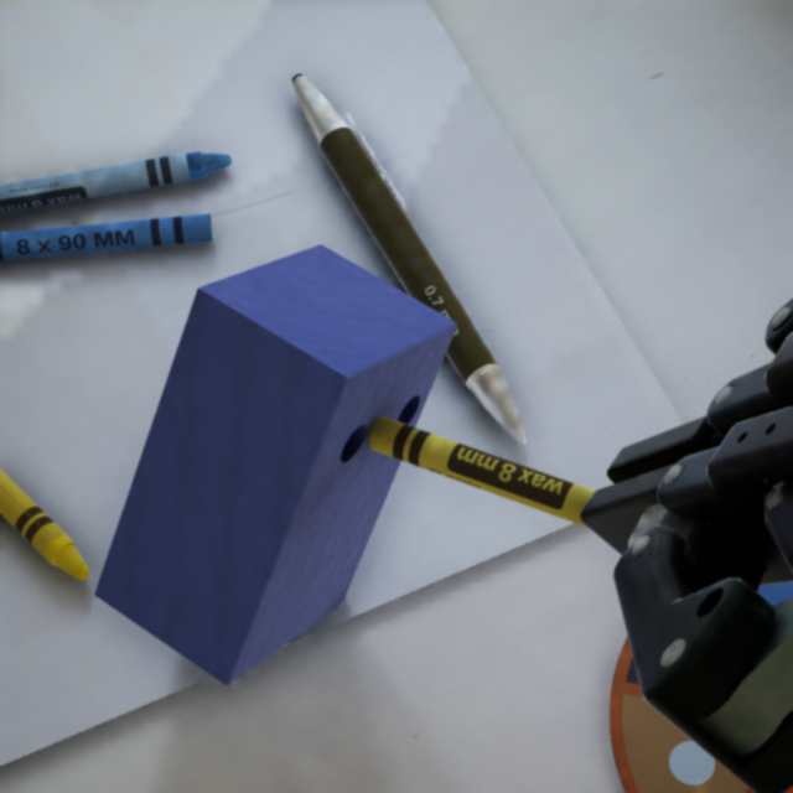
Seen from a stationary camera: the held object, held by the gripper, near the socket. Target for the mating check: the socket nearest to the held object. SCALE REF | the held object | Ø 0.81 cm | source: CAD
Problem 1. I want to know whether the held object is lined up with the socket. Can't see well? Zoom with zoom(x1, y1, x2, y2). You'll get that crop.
zoom(310, 340, 510, 540)
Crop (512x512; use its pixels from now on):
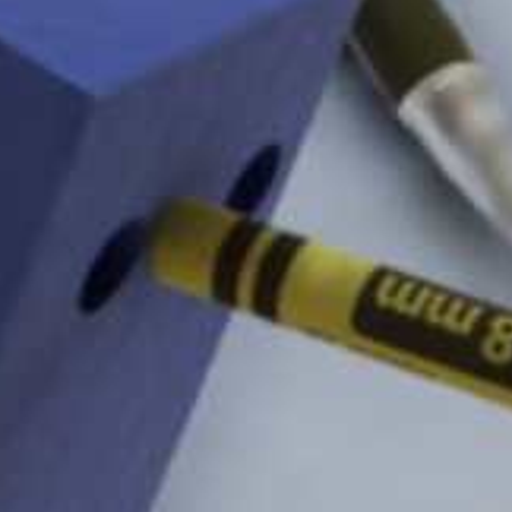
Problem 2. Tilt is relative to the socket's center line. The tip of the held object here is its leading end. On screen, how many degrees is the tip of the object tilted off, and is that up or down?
11°, down
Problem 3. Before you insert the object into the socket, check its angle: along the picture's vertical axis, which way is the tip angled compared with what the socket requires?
Down
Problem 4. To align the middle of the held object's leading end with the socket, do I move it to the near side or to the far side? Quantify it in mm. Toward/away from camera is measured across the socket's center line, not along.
near side, 5.7 mm
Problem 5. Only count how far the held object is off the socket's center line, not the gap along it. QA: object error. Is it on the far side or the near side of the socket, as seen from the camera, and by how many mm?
Far side, 5.7 mm
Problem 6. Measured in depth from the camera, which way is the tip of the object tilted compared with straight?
Away from the camera
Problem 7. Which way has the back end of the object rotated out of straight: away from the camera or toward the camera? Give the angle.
Toward the camera, 5°
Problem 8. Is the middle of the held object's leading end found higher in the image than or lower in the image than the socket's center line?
higher
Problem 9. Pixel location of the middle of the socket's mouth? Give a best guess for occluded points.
(112, 266)
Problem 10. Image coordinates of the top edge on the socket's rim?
(141, 218)
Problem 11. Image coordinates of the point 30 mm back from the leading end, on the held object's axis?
(475, 346)
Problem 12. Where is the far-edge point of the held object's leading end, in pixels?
(187, 246)
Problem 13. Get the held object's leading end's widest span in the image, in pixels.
91 px
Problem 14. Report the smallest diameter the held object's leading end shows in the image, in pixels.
34 px
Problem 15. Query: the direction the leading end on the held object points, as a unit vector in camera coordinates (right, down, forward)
[-0.88, -0.30, 0.37]
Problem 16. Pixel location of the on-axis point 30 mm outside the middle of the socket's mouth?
(394, 440)
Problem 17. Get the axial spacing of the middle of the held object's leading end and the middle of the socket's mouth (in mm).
1.6 mm
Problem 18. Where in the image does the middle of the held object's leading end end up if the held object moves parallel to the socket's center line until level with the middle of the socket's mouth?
(157, 229)
